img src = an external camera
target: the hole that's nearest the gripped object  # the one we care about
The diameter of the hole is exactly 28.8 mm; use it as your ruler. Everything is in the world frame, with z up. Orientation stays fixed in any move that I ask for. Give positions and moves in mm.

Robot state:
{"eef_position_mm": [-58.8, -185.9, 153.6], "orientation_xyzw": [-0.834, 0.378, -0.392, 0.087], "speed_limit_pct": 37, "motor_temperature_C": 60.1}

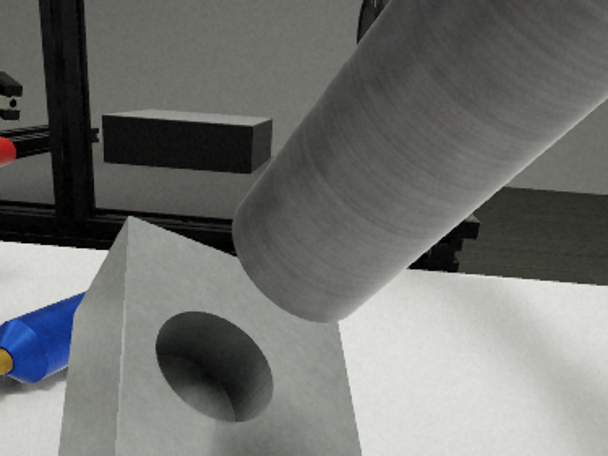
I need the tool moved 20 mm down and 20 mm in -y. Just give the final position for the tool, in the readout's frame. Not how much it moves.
[-58.8, -205.9, 133.6]
